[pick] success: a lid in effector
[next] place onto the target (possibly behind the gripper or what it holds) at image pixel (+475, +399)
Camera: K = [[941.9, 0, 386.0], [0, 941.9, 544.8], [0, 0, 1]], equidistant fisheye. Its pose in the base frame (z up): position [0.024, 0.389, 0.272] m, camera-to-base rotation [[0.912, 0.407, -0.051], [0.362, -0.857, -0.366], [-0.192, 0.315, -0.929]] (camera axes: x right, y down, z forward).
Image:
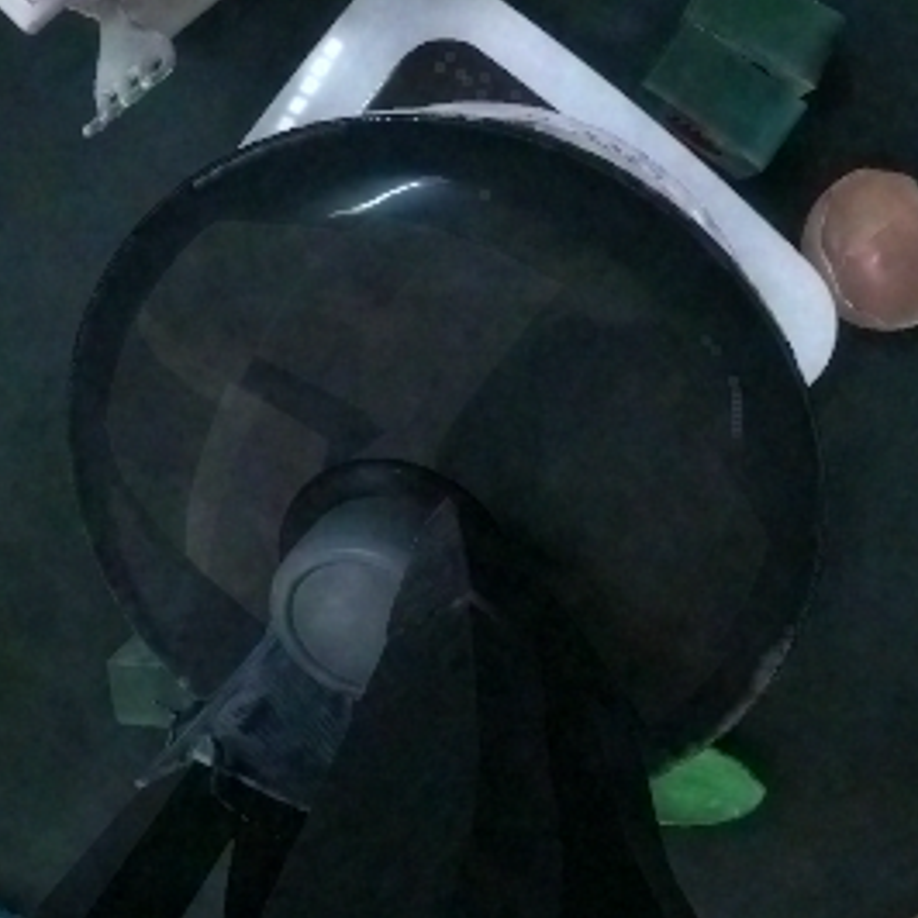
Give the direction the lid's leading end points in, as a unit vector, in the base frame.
[0.01, 0.26, -0.97]
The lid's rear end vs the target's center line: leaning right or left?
left
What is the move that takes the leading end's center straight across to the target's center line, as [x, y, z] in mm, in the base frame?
[-0.6, 9.2, 0.0]
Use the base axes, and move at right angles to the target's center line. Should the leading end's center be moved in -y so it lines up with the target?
no
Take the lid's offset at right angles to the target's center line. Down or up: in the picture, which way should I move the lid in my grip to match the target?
up
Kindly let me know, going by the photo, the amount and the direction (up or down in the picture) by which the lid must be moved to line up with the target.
Up, 8.8 mm
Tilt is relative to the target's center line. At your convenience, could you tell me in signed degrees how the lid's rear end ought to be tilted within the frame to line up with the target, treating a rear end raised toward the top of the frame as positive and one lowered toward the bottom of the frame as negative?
+14°
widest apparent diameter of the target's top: 577 px
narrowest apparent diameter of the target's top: 562 px
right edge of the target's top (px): [772, 417]
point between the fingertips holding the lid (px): [377, 574]
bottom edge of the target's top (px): [467, 670]
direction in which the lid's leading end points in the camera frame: [0.29, -0.52, 0.80]
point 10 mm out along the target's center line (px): [470, 408]
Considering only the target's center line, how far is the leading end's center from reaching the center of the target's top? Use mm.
Unclear from nearly end-on: about 38 to 57 mm. A side view would help.
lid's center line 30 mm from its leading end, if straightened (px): [383, 582]
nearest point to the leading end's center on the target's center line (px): [442, 454]
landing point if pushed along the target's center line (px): [460, 442]
